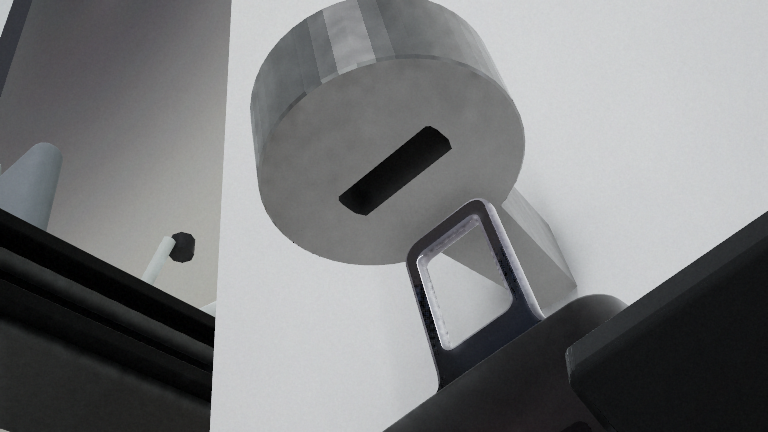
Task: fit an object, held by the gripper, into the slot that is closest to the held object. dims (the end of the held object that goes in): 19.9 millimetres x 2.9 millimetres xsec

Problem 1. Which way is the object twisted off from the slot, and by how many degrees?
Clockwise, 2°
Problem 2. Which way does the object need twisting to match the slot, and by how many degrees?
Counterclockwise, 2°
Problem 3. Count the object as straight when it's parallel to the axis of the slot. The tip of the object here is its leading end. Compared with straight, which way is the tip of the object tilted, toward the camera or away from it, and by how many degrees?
Away from the camera, 5°
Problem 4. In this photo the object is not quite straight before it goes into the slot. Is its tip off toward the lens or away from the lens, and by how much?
Away from the lens, 5°
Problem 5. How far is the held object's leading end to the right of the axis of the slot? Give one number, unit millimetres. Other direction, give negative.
6.2
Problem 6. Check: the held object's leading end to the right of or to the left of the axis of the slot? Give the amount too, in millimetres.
Right, 6.2 mm
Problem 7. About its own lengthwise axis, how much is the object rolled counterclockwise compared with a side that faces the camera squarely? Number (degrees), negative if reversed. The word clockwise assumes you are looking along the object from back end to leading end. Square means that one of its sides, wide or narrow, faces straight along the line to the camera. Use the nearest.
23
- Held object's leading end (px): (444, 224)
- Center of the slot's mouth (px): (394, 172)
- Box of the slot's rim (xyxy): [338, 126, 450, 215]
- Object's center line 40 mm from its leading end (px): (504, 388)
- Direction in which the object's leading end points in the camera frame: [-0.17, -0.61, 0.78]
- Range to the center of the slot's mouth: 17.0 cm
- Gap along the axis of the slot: 17.7 mm
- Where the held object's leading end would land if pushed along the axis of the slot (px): (424, 164)
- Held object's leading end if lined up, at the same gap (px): (412, 233)
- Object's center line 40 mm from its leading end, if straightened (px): (505, 403)
